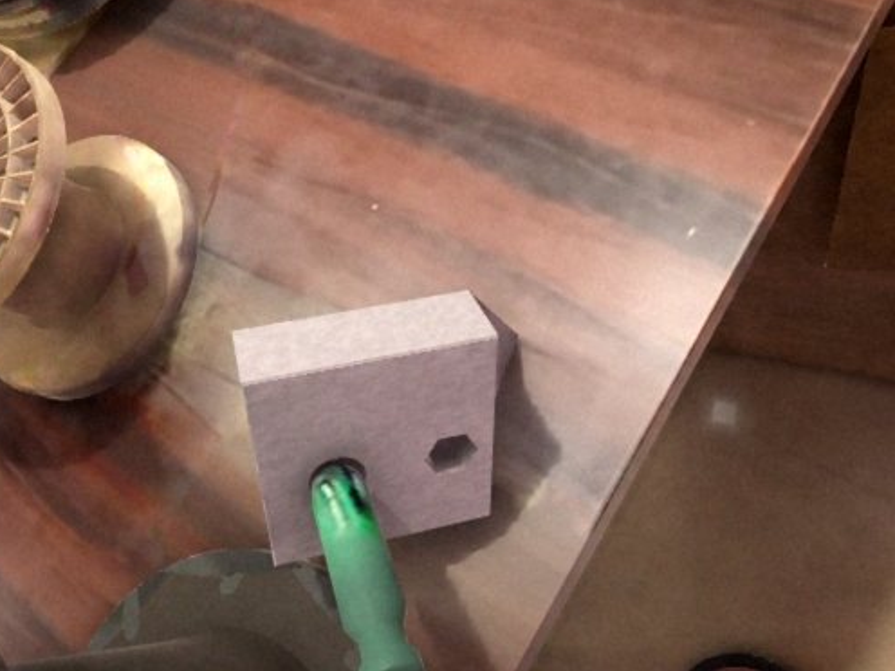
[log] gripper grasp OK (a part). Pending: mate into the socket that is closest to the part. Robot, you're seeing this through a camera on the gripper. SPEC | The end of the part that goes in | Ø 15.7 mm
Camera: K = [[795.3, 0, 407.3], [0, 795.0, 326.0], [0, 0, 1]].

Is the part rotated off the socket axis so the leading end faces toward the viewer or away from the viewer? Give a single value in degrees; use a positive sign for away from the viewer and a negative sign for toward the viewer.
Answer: +1

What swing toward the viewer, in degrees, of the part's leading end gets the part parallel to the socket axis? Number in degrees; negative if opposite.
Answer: +1

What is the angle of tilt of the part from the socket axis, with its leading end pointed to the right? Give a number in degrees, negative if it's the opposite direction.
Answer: -1

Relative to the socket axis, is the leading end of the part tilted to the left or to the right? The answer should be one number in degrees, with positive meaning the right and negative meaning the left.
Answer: -1

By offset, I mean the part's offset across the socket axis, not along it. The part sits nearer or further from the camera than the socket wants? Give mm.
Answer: Nearer, 3 mm.

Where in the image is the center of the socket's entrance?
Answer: [337, 479]

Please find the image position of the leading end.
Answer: [335, 478]

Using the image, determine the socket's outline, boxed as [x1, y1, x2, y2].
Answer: [308, 457, 366, 501]

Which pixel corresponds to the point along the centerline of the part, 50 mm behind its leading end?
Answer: [379, 625]

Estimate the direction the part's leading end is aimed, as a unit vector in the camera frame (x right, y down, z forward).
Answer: [-0.28, -0.52, 0.81]

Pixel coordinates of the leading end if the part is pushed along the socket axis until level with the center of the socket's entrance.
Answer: [333, 473]

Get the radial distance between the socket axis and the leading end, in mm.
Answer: 3 mm
